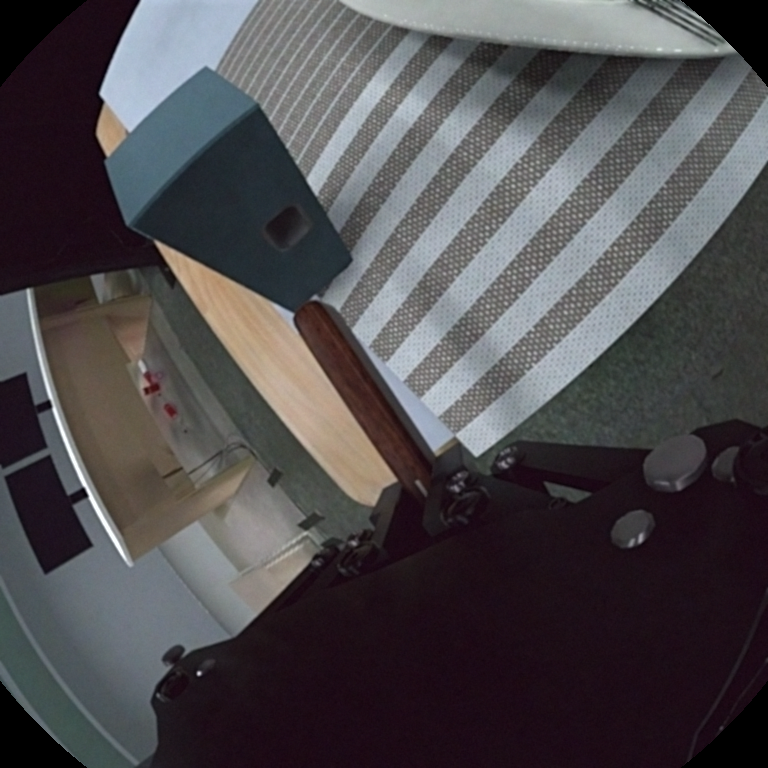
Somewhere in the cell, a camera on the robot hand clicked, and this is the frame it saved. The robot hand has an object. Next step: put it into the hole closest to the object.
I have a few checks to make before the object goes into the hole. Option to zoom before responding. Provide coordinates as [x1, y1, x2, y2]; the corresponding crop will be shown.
[140, 150, 480, 490]
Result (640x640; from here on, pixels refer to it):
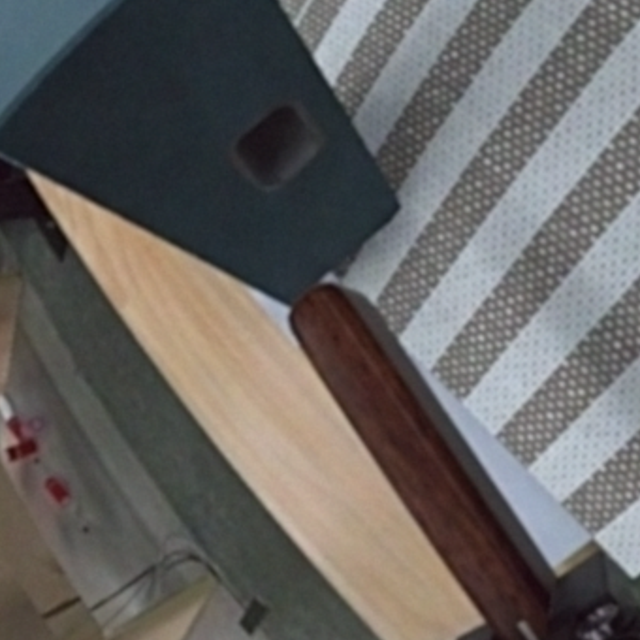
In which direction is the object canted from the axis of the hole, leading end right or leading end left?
Right
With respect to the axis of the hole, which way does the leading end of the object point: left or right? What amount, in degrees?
Right, 4°
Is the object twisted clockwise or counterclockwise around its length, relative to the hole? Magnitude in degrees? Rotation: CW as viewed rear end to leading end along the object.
Counterclockwise, 9°
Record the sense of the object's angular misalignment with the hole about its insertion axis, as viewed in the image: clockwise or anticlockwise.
anticlockwise
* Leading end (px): [319, 296]
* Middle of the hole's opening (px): [278, 148]
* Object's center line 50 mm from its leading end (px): [510, 582]
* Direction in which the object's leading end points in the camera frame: [-0.56, -0.82, 0.08]
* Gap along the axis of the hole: 26.8 mm
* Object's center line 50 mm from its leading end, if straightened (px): [532, 566]
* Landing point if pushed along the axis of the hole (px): [231, 182]
